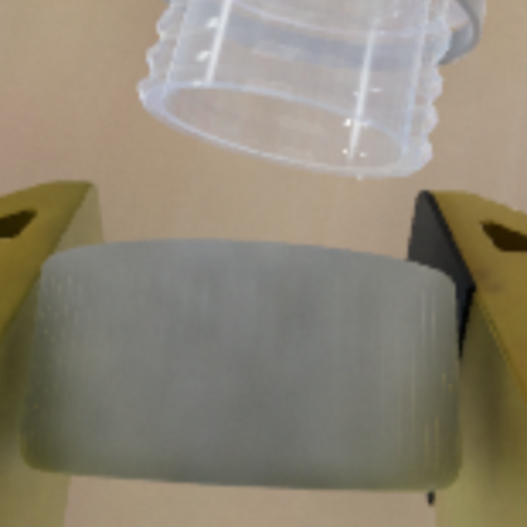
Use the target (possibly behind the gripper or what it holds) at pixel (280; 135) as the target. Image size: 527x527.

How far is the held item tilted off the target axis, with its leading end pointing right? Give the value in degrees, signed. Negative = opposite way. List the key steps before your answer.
Leading end at (248, 280)
10 mm back along its center line: (242, 410)
If it were straight, that would be at (220, 407)
The difference has a component of 22.0 px right
At about 12.38 px/mm, that's 22.0 / 12.38 = 1.8 mm
Its rear end leans asin(1.8 / 10) = 10° that way, so its leading end points left
Final answer: -10
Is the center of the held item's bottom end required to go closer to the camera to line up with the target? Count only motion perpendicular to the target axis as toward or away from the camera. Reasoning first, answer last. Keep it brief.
Leading end at (248, 280), target at (280, 135)
Gap along the axis ≈ 13.7 mm
Pushed straight on, it lands at (282, 127)
Its miss has a component of 8.8 px closer to the camera
Scale that way ≈ 2.46 px/mm
Offset = 8.8 / 2.46 = 3.6 mm
Final answer: no
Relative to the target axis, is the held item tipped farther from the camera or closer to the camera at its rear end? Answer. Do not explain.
closer
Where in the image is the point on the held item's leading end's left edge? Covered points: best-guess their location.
(45, 269)
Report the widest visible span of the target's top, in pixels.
303
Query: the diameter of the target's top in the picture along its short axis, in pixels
69
